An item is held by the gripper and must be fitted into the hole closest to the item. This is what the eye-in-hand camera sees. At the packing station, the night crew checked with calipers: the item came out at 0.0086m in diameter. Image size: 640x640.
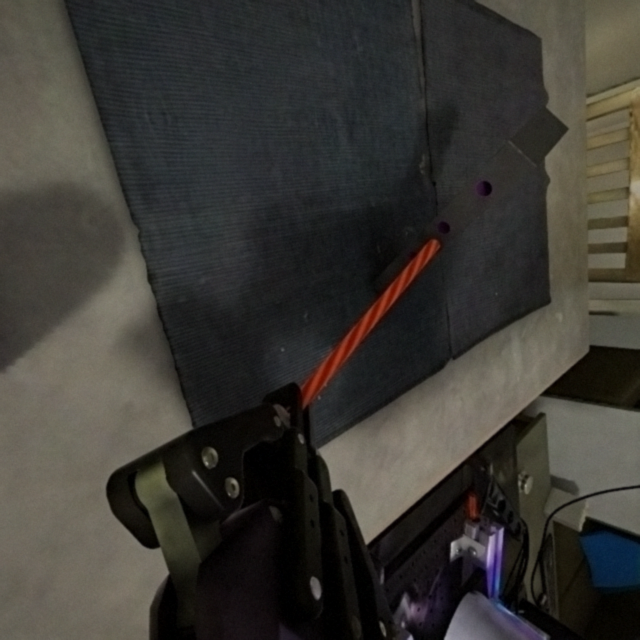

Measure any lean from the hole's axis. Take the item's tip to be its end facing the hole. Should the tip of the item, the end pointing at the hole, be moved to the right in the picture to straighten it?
Yes

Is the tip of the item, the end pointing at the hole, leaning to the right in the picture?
No

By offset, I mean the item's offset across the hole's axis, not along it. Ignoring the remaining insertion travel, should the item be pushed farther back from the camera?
No.

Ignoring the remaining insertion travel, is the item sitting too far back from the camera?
Yes.

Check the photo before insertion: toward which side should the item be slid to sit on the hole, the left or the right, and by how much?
The left, 3.7 mm

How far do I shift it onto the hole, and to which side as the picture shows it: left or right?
3.7 mm to the left

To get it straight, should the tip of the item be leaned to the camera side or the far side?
Lean it 3° to the camera side.

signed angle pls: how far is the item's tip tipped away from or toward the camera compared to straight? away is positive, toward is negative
+3°
